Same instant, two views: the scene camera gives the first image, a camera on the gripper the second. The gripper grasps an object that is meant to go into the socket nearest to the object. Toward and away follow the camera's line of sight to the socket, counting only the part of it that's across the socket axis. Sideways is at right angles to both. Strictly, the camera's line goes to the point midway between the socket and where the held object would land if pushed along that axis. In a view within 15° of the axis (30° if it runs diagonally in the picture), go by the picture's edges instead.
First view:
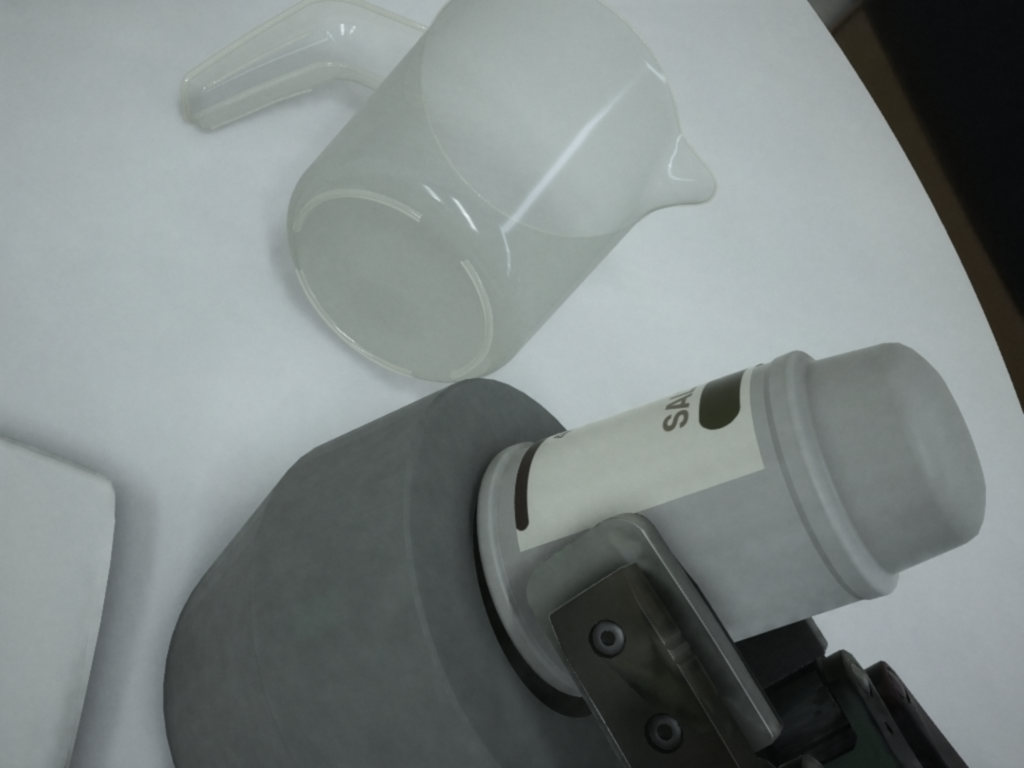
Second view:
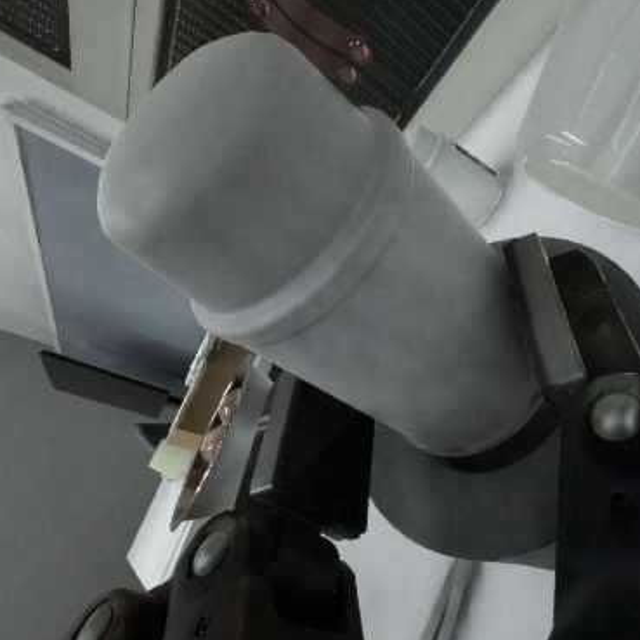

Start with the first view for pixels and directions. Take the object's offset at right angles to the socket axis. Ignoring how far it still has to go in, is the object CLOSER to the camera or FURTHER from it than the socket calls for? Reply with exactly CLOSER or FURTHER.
CLOSER

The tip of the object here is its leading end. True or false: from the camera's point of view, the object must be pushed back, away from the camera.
True

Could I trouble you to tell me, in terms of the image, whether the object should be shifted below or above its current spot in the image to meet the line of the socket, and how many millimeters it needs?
Below, 3 mm
